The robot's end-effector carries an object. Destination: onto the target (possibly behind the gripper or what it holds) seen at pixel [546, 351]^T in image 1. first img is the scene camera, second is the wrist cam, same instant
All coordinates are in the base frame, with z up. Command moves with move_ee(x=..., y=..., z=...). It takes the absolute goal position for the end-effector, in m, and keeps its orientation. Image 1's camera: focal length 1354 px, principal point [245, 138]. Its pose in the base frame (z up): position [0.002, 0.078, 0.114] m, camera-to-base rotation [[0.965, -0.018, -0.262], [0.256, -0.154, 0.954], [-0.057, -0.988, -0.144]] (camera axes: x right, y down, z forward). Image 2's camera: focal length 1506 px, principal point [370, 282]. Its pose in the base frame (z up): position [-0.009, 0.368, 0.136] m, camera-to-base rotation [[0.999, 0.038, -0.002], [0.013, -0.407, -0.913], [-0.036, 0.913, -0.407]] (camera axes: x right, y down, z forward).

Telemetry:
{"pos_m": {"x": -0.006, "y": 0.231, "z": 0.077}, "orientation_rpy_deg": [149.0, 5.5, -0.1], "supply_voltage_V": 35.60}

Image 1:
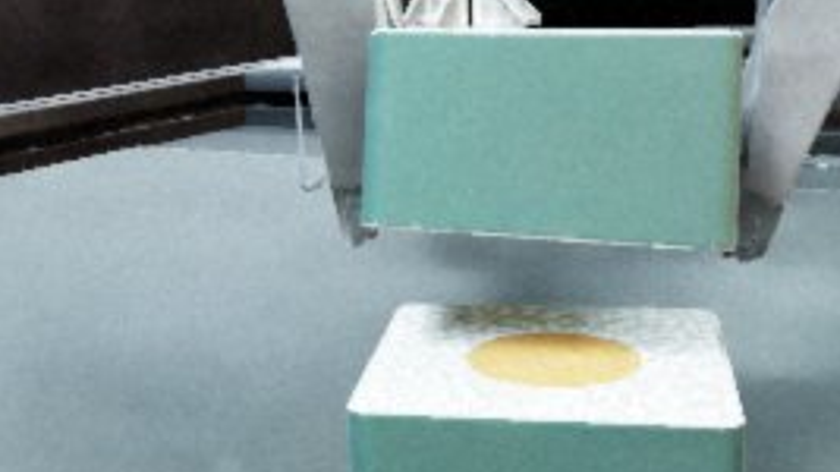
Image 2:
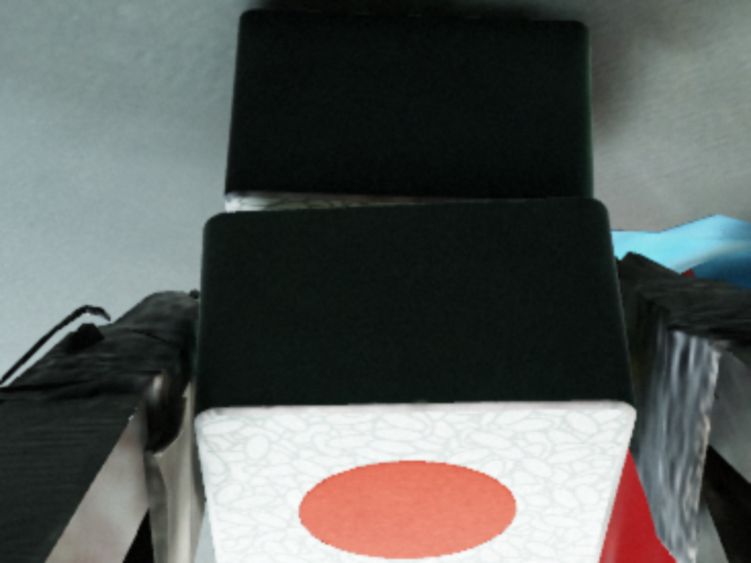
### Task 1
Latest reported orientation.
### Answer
[149.0, 5.5, -0.1]
